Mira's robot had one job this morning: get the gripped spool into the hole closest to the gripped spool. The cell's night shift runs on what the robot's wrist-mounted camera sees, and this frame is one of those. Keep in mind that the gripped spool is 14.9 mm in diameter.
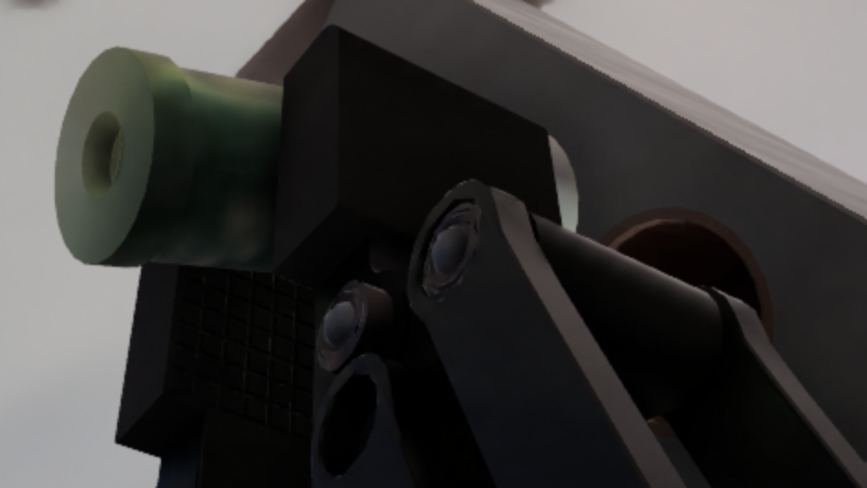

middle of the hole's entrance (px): (666, 320)
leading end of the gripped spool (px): (513, 213)
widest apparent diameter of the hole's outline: 207 px
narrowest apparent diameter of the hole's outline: 180 px
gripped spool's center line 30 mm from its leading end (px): (208, 169)
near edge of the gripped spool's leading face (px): (577, 218)
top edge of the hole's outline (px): (676, 218)
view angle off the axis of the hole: 31°
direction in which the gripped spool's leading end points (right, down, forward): [0.80, 0.15, 0.58]
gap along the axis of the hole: 11.7 mm
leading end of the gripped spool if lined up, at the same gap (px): (589, 314)
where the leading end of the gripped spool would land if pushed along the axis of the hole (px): (591, 225)
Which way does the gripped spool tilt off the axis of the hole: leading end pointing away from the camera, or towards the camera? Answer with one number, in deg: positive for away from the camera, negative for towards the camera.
-10
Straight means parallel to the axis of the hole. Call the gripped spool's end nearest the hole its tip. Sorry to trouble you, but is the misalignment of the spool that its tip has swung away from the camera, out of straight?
No
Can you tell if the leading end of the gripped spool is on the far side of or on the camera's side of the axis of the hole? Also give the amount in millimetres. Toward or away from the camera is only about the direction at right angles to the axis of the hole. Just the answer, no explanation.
far side, 8.6 mm
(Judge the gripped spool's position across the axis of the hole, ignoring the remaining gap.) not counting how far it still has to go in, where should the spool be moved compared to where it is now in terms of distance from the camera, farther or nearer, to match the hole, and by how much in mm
nearer, 8.6 mm
